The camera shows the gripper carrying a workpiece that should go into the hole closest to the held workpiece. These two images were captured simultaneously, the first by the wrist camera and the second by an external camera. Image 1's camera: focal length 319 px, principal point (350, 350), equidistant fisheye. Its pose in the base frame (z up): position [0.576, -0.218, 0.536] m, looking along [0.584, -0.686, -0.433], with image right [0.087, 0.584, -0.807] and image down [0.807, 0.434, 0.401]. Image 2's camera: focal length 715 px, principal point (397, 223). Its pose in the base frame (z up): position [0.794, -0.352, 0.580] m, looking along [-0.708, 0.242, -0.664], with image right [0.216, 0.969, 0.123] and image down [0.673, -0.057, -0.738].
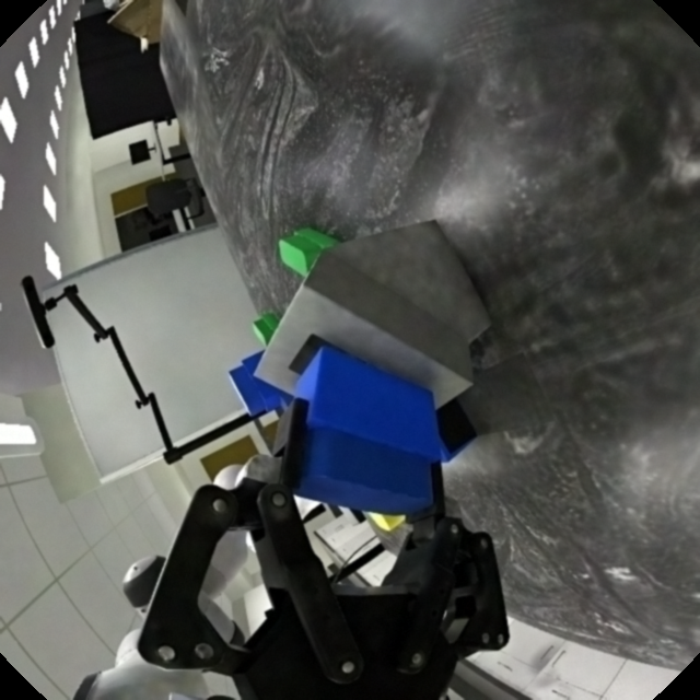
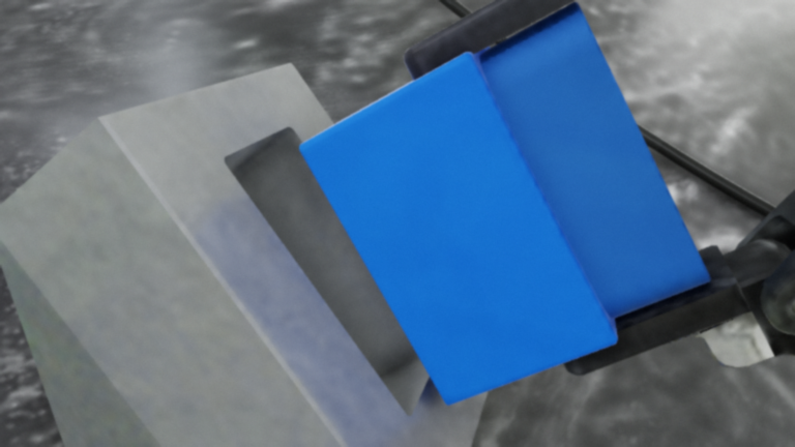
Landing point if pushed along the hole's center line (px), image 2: (369, 269)
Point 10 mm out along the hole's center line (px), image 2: (381, 240)
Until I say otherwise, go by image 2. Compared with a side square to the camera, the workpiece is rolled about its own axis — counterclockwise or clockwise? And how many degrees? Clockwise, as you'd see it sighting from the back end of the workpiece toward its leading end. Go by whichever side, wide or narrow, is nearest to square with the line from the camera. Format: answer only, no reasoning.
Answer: Counterclockwise, 13°
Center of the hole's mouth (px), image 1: (352, 380)
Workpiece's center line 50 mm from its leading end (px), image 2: (602, 157)
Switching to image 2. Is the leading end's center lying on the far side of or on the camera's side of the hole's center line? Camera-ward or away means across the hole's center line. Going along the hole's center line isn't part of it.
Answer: Far side
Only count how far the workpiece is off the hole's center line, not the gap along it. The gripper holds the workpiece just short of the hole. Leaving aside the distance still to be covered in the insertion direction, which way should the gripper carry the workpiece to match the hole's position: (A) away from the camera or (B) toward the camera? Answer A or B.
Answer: B
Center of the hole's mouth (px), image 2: (346, 262)
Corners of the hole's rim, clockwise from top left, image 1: (311, 332), (419, 391), (385, 416), (287, 368)
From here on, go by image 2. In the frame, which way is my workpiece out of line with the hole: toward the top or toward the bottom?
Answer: bottom
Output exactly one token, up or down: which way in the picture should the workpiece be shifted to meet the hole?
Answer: up
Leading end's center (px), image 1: (366, 387)
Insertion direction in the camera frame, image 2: [-0.78, 0.48, 0.41]
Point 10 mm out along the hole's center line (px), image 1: (349, 394)
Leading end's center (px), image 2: (392, 255)
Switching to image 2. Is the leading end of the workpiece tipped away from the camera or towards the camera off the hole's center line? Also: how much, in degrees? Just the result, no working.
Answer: Towards, 4°
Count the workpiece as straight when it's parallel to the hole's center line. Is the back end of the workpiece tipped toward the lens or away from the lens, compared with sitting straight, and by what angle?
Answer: Away from the lens, 4°
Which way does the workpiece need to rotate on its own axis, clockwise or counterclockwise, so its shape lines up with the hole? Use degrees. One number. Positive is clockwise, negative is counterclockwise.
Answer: 1
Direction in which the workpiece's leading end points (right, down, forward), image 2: [-0.85, 0.41, 0.34]
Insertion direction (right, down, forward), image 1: [0.17, -0.69, 0.70]
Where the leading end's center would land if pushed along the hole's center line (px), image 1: (367, 377)
